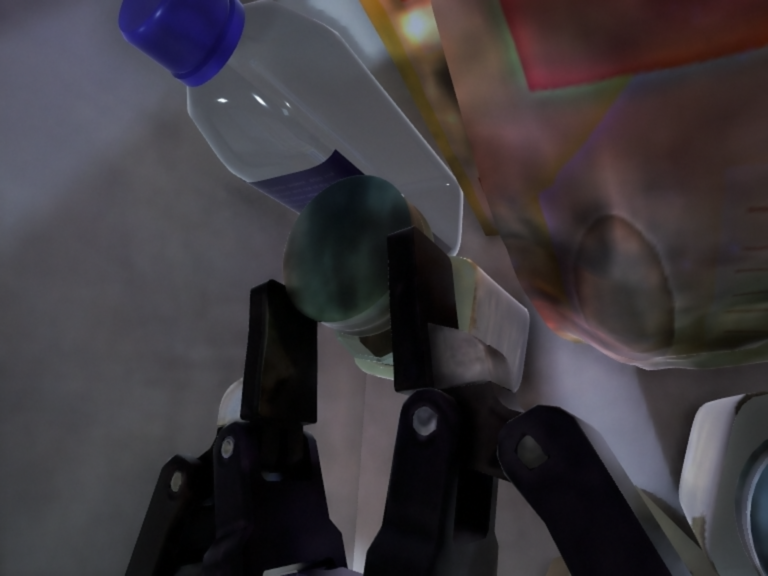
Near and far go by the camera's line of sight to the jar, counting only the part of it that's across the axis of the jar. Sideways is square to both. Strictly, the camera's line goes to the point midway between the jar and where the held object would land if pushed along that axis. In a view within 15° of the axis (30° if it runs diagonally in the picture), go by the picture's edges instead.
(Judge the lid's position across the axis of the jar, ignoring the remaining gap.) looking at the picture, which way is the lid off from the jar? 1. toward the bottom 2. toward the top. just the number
2
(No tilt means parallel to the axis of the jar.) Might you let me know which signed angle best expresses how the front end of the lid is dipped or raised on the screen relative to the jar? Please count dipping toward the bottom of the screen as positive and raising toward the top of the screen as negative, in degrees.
+3°
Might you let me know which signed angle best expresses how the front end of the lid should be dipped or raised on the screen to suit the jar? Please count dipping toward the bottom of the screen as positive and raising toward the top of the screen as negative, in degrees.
-3°
